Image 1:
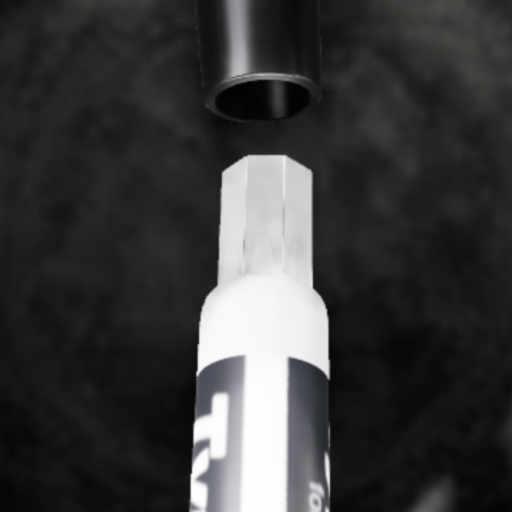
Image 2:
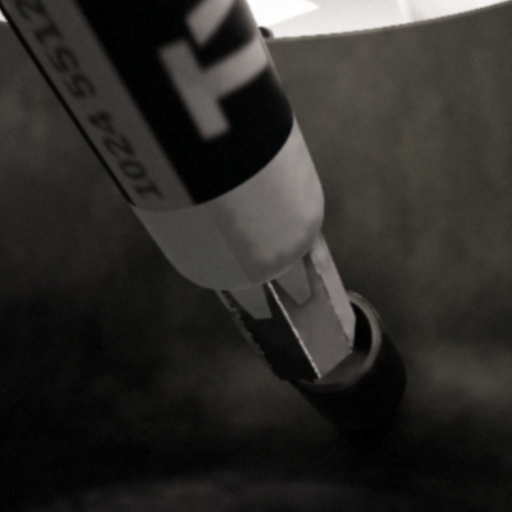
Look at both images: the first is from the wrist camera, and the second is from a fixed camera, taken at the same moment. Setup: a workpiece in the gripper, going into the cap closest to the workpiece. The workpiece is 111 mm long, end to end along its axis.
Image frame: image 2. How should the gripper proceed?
Swing the workpiece's back end 2° right and 16° down in the image, pivoting on its leading end. Shift the workpiece 3 mm up in the image. Then push it straight in.
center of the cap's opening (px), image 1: (263, 100)
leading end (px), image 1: (267, 182)
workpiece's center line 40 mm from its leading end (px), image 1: (261, 452)
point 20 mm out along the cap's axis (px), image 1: (271, 243)
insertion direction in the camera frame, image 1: [-0.06, -1.00, 0.07]
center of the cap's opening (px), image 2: (326, 339)
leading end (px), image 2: (306, 337)
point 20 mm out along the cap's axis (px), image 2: (286, 284)
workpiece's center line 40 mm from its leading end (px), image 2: (156, 55)
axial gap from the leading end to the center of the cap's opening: 10 mm
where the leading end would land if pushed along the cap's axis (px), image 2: (325, 360)
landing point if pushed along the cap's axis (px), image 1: (263, 109)
